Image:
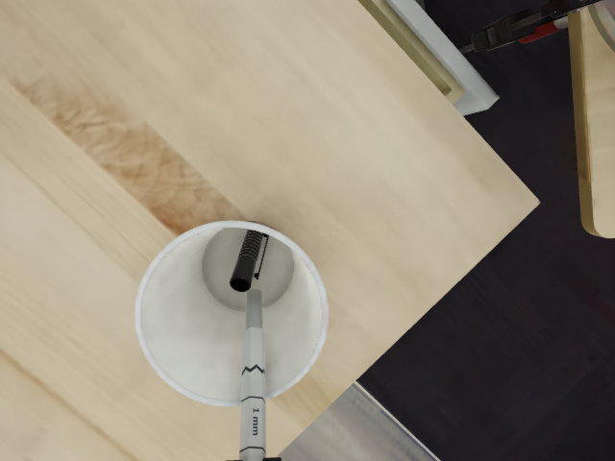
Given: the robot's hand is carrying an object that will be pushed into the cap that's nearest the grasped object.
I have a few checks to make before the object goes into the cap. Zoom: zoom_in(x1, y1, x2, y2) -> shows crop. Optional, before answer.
zoom_in(200, 240, 300, 340)
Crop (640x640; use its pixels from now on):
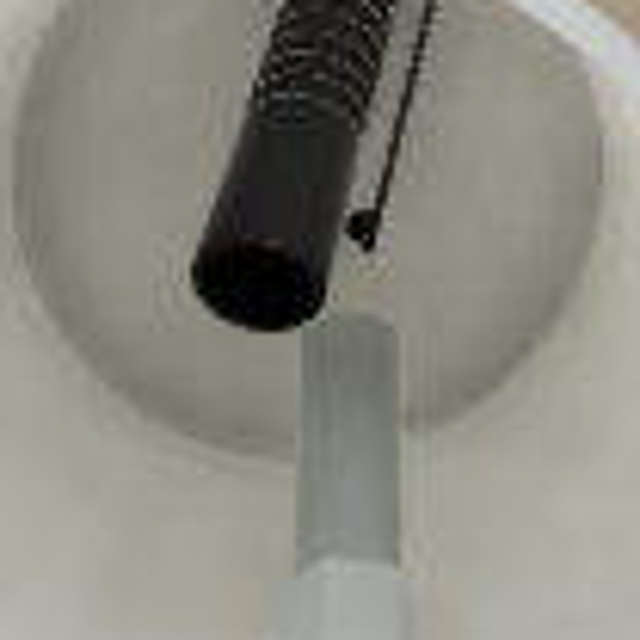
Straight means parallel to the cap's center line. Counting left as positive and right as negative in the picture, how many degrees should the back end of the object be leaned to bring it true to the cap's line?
10°
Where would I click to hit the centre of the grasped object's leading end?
(350, 347)
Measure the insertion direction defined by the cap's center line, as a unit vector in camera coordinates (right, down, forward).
[0.10, -0.64, 0.76]
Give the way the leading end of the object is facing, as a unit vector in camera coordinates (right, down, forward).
[-0.08, -0.65, 0.76]
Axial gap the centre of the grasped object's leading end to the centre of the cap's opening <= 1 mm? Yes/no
no
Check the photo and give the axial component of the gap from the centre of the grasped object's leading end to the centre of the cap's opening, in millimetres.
6.2 mm
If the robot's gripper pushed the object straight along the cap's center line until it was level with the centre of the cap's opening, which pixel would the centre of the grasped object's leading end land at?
(363, 295)
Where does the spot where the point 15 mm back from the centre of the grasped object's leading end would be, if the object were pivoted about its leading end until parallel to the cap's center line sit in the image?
(316, 481)
